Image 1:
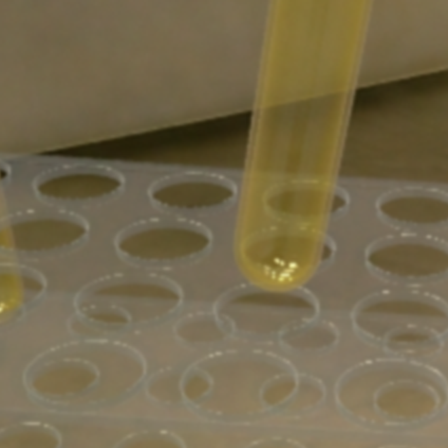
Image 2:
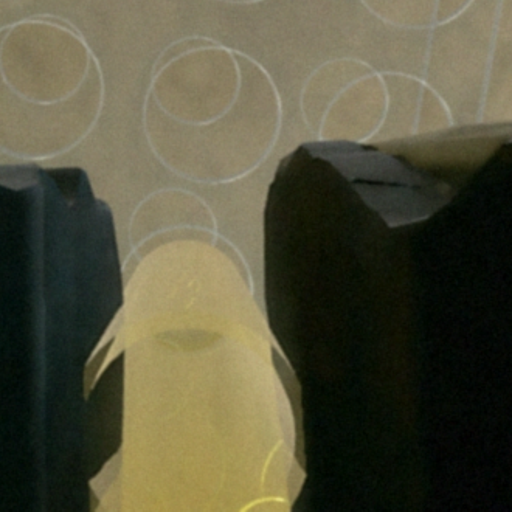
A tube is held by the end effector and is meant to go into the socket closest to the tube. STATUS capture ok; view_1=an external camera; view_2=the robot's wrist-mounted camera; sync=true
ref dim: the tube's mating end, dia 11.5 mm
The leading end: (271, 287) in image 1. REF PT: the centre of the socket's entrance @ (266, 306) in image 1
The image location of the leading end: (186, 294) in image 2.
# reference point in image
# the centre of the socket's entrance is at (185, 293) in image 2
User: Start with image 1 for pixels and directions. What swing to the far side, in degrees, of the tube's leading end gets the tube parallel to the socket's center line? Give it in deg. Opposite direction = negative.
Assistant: 3

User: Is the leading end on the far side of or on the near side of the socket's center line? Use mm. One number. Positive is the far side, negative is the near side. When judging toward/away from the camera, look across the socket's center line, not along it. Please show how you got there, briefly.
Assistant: Image 1: leading end at (271, 287), socket at (266, 306)
Image 2: leading end at (186, 294), socket at (185, 293)
Let g be the gap along the axis, d the offset away from image 1's camera, and s the offset to the right in image 1
s ≈ 0.7 mm
In image 1 it looks 2.6 mm out along the axis: 0.87 g + 0.49 d = 2.6
In image 2 it looks 0.1 mm across the axis (right is positive): -0.99 d + 0.15 s = 0.1
Solving: g = 3.0 mm, d = 0.0 mm
So: 0.0

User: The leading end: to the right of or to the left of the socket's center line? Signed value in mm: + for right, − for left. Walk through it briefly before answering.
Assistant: Leading end at (271, 287), socket at (266, 306)
Gap along the axis ≈ 3.0 mm
Pushed straight in, it lands at (271, 306)
Its miss has a component of 5.2 px right
Scale that way ≈ 7.49 px/mm
Offset = 5.2 / 7.49 = 0.7 mm
So: 0.7
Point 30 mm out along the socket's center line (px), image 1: (256, 88)
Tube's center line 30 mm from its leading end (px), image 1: (310, 66)
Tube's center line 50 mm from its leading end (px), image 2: (187, 364)
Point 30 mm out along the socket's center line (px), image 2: (205, 395)
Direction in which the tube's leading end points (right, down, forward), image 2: [-0.02, 0.07, 1.00]
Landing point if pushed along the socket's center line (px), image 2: (184, 286)

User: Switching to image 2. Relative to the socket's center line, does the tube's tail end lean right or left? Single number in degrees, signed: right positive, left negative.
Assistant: -1
